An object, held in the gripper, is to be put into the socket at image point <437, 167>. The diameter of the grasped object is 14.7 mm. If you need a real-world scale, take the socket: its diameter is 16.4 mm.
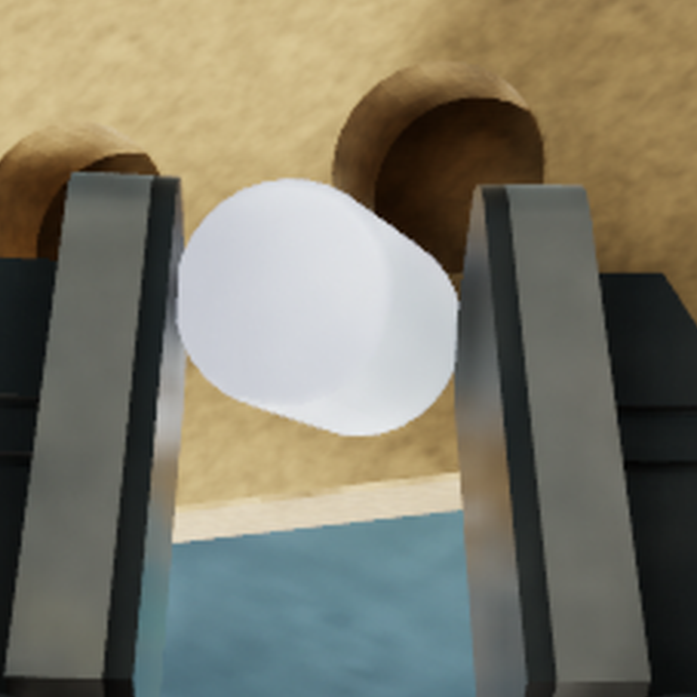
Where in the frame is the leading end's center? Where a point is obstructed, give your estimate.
(364, 334)
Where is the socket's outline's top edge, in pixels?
(437, 60)
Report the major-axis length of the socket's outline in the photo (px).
221
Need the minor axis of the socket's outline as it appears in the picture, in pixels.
207
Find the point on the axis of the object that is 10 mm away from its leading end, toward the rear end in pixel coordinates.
(323, 313)
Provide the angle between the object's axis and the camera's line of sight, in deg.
18
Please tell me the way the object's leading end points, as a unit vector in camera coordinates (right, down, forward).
[0.24, 0.13, 0.96]
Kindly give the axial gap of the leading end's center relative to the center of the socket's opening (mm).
6.9
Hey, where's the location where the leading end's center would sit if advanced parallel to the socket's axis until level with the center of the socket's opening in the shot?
(390, 346)
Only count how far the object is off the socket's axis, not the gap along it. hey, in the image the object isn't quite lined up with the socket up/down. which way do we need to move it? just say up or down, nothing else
up
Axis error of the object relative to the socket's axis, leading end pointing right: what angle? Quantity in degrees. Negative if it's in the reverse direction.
-1
